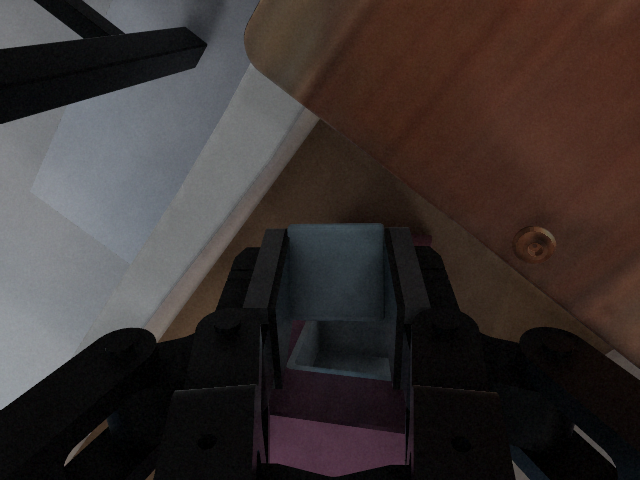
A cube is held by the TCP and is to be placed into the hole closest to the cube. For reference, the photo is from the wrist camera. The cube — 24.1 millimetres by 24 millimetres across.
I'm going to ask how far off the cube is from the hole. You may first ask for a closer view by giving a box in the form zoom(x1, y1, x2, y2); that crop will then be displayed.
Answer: zoom(200, 190, 440, 430)
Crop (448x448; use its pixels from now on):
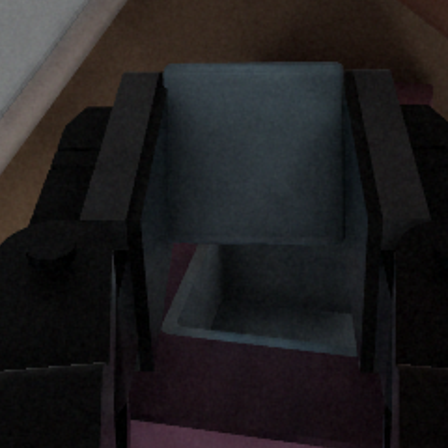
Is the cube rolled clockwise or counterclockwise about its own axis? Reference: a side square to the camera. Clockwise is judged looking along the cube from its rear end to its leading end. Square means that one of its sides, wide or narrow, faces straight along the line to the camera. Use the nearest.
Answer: Clockwise
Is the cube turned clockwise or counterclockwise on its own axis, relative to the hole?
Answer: Counterclockwise
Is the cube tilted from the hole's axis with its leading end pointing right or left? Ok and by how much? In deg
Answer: Left, 1°
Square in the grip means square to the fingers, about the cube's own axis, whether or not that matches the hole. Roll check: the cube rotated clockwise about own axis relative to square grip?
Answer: Yes
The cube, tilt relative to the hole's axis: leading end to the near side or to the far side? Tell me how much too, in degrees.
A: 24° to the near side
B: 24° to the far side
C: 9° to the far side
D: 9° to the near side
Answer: A
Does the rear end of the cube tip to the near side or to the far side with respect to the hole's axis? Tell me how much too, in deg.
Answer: Far side, 24°
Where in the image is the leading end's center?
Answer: [260, 230]
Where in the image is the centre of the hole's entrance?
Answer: [281, 281]
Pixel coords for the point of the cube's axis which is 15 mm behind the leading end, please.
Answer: [259, 126]
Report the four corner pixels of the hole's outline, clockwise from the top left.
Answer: [217, 226], [376, 241], [359, 347], [174, 325]
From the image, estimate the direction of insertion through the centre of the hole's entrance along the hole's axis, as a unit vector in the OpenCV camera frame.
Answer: [0.04, 0.91, 0.42]
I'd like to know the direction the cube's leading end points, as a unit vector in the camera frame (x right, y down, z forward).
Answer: [0.01, 1.00, 0.02]
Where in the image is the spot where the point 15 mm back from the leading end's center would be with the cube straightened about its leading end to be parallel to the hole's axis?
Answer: [257, 138]
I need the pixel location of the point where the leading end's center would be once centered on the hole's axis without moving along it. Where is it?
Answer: [280, 232]
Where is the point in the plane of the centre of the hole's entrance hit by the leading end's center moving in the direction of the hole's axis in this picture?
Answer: [261, 278]
